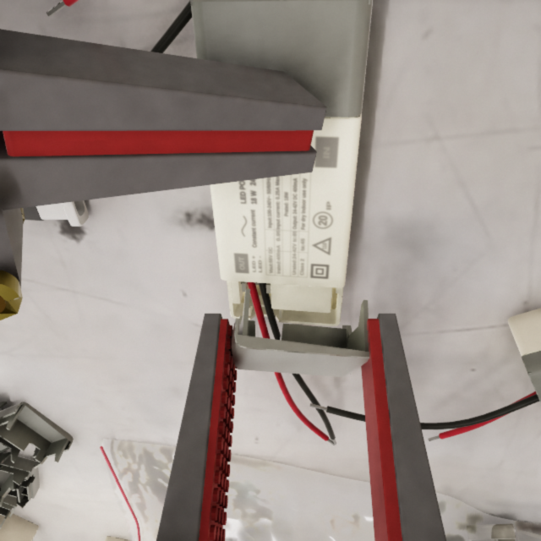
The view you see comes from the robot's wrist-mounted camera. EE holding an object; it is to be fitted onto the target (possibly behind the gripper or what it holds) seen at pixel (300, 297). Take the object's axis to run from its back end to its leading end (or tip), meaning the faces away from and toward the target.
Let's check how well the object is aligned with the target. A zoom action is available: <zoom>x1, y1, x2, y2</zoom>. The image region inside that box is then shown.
<zoom>210, 210, 410, 410</zoom>
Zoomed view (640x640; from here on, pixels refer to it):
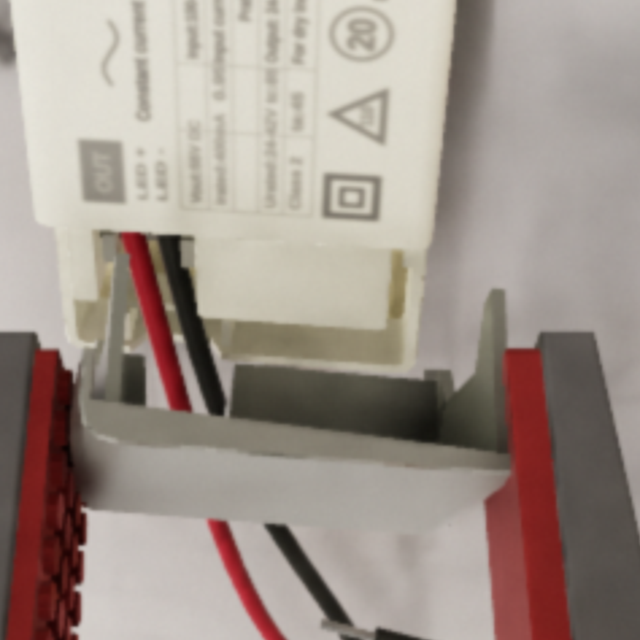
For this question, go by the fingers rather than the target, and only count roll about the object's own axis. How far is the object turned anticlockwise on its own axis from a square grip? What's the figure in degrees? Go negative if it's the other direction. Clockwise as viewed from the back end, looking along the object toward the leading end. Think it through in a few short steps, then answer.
Across its leading end, its midline runs from (104, 296) to (468, 330)
Square in the fingers, that would run from (105, 310) to (476, 316)
So it's rolled about 12° clockwise
So: -12
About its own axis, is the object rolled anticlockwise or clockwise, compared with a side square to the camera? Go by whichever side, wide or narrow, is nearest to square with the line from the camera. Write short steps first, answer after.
Across its leading end, its midline runs from (104, 296) to (468, 330)
Square to the camera, that would run from (104, 310) to (476, 317)
So it's rolled about 11° clockwise
So: clockwise
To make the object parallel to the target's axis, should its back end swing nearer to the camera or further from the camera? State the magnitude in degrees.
27 deg nearer
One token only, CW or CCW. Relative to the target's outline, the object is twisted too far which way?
CW
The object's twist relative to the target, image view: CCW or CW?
CW
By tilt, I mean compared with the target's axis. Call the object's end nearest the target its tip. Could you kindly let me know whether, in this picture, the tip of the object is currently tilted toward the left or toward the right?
The tip is tilted toward the left.
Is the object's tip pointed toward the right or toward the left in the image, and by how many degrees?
Toward the left, 6°
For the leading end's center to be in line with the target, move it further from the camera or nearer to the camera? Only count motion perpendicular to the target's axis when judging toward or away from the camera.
further
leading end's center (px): (288, 313)
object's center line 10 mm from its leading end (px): (287, 414)
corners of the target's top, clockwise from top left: (192, 224), (395, 237), (387, 333), (195, 319)
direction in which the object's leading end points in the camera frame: [0.04, -0.90, 0.43]
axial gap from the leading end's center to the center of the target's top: 8.8 mm
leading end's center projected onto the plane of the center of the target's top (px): (295, 255)
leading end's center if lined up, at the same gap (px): (284, 339)
